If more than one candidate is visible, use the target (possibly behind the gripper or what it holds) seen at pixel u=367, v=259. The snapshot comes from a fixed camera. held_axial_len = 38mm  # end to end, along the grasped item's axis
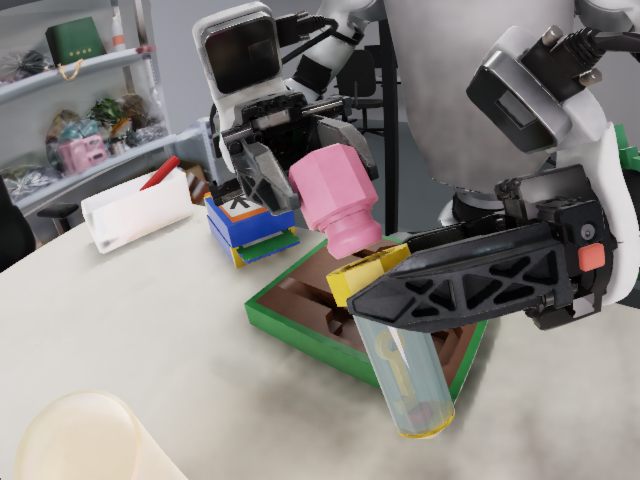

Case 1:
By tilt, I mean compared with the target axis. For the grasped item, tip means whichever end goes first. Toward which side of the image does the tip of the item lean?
Right

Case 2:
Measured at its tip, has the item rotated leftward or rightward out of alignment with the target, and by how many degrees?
Rightward, 3°

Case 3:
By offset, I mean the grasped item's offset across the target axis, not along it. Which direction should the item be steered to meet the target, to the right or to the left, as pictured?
It should be steered to the right.

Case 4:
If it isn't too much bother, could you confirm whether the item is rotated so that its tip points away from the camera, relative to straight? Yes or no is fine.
No

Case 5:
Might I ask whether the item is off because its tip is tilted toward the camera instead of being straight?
Yes

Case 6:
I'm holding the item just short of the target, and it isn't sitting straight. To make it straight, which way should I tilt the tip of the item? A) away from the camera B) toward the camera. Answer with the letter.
A
